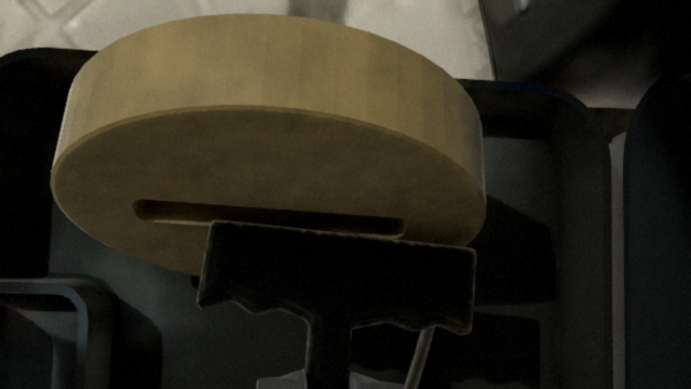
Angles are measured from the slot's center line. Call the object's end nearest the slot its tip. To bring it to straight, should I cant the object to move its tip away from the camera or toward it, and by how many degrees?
Tip away from the camera, 8.2°

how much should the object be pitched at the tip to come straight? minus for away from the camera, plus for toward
-8.2°

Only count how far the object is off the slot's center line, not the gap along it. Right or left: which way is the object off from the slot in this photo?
It's off to the right.

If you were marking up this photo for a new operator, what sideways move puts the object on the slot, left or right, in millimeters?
Left, 22.8 mm

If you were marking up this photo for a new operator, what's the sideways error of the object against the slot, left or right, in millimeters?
Right, 22.8 mm

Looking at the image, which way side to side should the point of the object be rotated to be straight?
Left

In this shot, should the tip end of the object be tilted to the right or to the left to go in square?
It should be tilted to the left.

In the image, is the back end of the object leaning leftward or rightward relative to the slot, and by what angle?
Leftward, 3.0°
